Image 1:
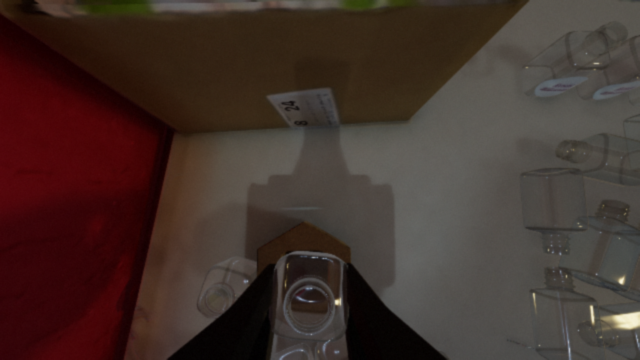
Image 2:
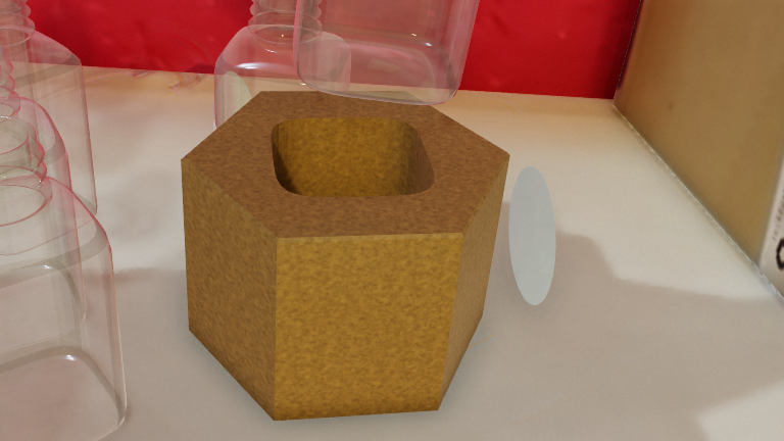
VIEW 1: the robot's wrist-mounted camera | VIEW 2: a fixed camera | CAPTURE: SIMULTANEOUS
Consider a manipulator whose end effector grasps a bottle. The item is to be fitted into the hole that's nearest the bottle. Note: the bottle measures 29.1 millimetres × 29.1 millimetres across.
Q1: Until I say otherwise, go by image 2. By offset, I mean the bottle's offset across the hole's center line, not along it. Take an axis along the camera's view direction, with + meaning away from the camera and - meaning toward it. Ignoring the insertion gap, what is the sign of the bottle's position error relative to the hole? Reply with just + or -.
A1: -

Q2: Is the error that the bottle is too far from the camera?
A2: No

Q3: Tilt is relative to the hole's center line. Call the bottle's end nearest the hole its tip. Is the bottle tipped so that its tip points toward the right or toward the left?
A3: Its tip points toward the left.

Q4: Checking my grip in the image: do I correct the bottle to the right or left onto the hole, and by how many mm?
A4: Left, 2.9 mm

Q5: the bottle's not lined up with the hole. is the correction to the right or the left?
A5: to the left

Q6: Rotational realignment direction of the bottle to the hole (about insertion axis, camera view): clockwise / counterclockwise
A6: counterclockwise

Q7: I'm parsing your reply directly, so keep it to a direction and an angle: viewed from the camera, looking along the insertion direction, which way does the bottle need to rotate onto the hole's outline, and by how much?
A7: counterclockwise 6°
